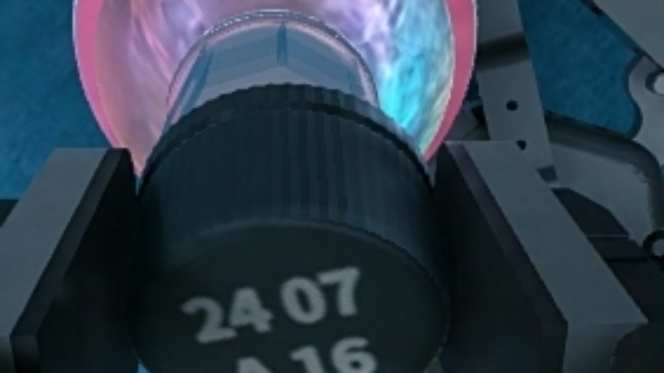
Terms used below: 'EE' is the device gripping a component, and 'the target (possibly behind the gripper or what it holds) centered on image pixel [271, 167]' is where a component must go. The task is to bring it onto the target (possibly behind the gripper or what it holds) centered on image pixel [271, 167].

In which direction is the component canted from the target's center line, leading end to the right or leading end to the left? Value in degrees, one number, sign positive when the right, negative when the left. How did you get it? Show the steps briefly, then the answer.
Leading end at (286, 204)
10 mm back along its center line: (287, 271)
If it were straight, that would be at (286, 247)
The difference has a component of 1.2 px to the right
At about 10.24 px/mm, that's 1.2 / 10.24 = 0.1 mm
Its back end leans asin(0.1 / 10) = 1° that way, so its leading end points to the left
Answer: -1

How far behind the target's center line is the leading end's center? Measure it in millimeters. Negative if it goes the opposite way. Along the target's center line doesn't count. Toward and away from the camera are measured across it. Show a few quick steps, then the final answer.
Leading end at (286, 204), target at (271, 167)
Gap along the axis ≈ 5.6 mm
Pushed straight on, it lands at (285, 184)
Its miss has a component of 16.9 px away from the viewer
Scale that way ≈ 8.29 px/mm
Offset = 16.9 / 8.29 = 2.0 mm
Answer: 2.0

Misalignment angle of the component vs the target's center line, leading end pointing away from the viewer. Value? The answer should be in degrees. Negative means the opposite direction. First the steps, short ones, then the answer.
If it were straight, the component would be seen about 24° from end-on
It's seen about 41° from end-on
Its back end leans 41 - 24 = 17° away from the viewer, so its leading end points toward the viewer
Answer: -17
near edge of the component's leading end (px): (288, 81)
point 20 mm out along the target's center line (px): (269, 249)
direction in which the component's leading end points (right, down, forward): [-0.03, -0.68, 0.73]
